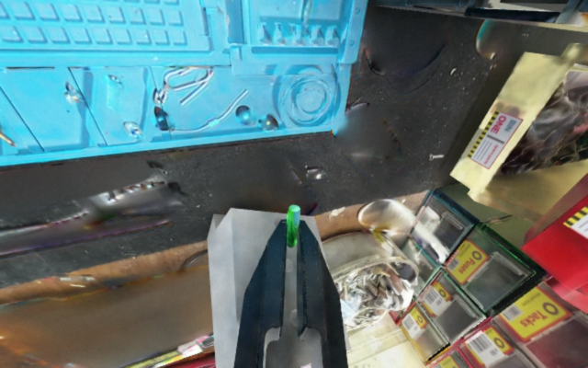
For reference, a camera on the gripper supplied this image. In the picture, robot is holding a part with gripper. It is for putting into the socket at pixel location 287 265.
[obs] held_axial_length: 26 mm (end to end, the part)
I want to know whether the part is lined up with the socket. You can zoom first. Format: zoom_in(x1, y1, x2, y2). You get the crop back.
zoom_in(220, 180, 340, 300)
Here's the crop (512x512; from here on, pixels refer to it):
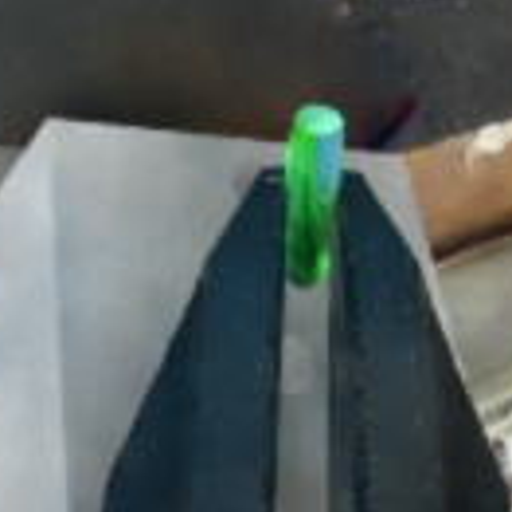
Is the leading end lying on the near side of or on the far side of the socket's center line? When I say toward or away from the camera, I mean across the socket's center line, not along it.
Near side
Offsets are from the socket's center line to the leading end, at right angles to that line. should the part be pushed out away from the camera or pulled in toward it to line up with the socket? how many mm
pushed out away from the camera, 8.9 mm
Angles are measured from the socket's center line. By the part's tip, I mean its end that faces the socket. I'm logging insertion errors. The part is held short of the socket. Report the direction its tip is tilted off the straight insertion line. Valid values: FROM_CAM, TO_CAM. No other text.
FROM_CAM
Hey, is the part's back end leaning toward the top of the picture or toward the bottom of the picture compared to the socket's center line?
Up
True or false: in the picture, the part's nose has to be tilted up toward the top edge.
True
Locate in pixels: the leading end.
[303, 276]
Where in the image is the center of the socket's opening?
[287, 363]
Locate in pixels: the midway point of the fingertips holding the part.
[309, 177]
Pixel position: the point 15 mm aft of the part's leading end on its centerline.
[313, 191]
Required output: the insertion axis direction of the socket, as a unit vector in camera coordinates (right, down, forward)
[-0.52, 0.56, 0.64]
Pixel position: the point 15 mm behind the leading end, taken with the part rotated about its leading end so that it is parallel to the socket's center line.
[364, 228]
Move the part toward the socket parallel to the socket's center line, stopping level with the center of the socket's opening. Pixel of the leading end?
[217, 342]
